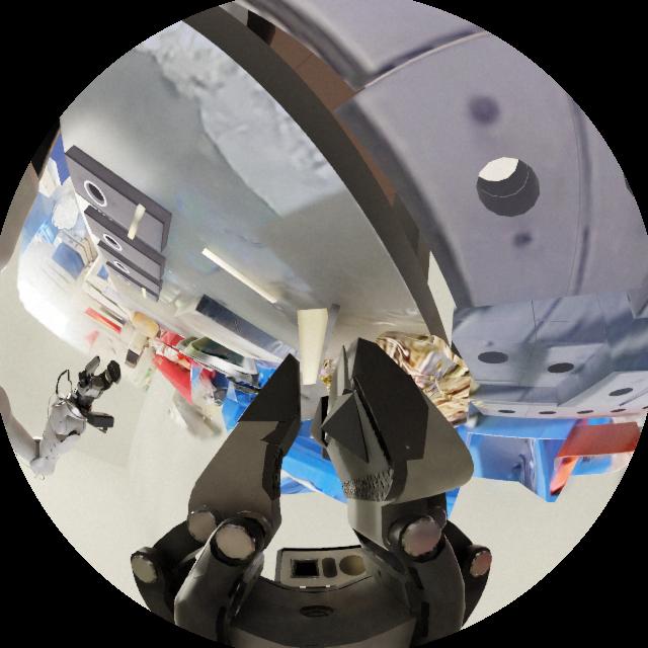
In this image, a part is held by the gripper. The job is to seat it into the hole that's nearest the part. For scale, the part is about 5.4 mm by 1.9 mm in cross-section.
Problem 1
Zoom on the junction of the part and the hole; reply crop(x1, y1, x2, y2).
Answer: crop(250, 330, 360, 440)
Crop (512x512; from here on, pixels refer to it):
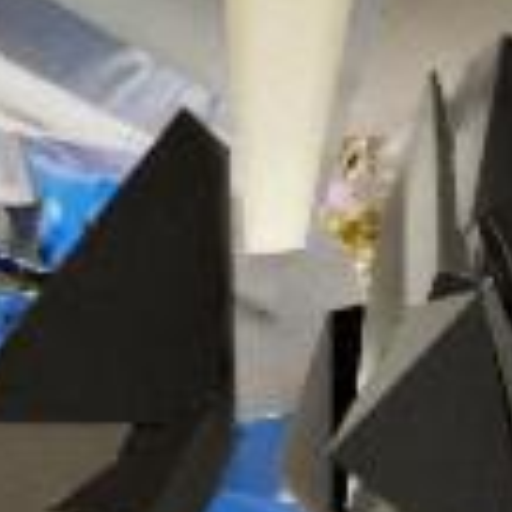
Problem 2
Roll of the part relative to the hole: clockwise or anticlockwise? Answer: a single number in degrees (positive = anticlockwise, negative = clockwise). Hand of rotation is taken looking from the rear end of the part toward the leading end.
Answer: 25
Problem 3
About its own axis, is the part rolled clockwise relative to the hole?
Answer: no
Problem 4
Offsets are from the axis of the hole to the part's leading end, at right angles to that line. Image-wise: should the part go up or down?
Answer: Down
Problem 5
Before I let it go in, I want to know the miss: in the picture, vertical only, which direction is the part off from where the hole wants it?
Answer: Up
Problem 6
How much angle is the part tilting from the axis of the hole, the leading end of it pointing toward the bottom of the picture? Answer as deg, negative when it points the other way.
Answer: 4
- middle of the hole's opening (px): (251, 306)
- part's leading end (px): (274, 241)
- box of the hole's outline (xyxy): [225, 288, 278, 324]
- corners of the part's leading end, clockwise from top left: (244, 234), (301, 228), (303, 248), (246, 253)
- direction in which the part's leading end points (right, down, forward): [-0.07, 0.42, 0.90]
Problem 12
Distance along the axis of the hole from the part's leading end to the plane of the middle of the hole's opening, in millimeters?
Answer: Unclear when looking along the axis: probably 24 to 39 mm. A side view would help.
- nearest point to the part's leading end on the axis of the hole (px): (246, 286)
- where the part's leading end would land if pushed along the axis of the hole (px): (272, 272)
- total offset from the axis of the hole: 5.0 mm
